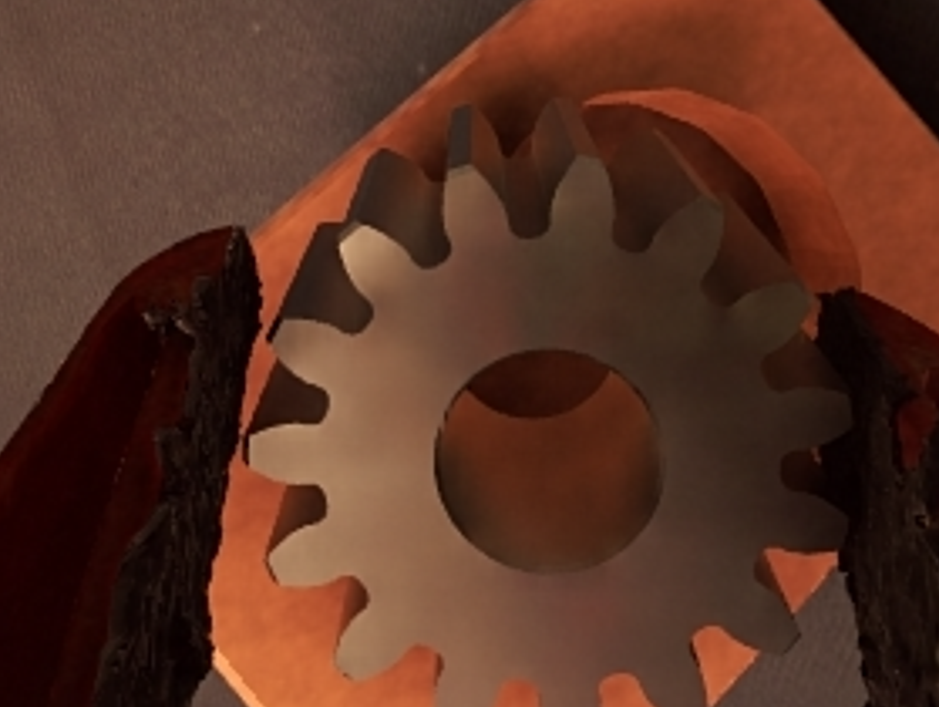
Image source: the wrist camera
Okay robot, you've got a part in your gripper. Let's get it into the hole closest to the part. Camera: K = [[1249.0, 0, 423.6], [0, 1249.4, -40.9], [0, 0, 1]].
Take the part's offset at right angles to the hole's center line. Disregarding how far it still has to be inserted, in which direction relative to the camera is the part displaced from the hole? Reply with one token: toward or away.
toward

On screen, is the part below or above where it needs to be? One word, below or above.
below

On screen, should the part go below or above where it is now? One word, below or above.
above

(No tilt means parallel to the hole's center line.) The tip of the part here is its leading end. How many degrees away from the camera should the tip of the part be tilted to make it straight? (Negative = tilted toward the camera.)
-9°

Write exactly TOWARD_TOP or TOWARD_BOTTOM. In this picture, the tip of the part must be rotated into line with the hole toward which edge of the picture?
TOWARD_BOTTOM

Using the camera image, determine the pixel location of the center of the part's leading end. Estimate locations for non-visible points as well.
[531, 332]

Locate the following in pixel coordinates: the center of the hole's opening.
[666, 303]

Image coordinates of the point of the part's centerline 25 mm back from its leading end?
[549, 461]

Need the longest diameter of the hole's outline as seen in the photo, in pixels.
445 px

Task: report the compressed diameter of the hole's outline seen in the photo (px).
403 px

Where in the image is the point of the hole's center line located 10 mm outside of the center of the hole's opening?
[706, 310]

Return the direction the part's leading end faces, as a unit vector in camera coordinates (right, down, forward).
[0.04, -0.06, 1.00]

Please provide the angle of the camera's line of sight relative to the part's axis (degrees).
20°

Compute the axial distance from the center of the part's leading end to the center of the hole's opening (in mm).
11.4 mm

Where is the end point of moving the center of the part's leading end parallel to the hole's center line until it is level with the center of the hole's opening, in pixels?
[499, 322]

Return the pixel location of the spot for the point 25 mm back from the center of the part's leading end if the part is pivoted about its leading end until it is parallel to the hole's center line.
[628, 363]

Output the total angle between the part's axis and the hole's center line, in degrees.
20°
